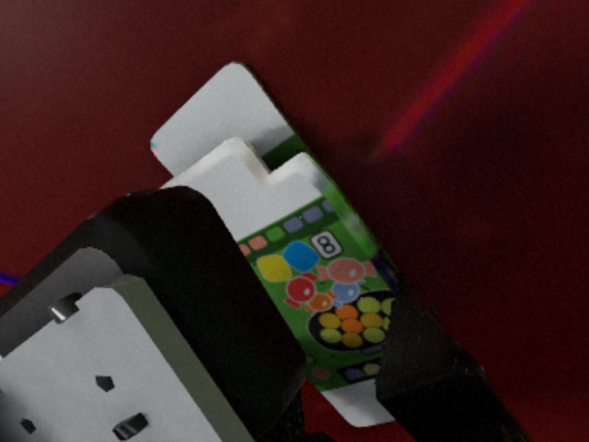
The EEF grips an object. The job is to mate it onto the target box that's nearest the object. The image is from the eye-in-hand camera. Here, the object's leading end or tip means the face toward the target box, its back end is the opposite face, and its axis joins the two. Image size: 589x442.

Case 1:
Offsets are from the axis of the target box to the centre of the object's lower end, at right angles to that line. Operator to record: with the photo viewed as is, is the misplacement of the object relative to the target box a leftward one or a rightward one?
Rightward

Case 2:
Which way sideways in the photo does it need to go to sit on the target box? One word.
left

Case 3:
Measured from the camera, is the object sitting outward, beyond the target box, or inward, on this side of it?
Outward

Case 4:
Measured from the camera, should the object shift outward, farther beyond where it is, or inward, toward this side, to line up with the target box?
Inward

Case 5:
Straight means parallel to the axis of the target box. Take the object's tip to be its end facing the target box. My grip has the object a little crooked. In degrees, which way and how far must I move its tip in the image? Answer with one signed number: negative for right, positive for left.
8°

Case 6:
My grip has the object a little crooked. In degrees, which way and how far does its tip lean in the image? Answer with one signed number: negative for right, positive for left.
-8°
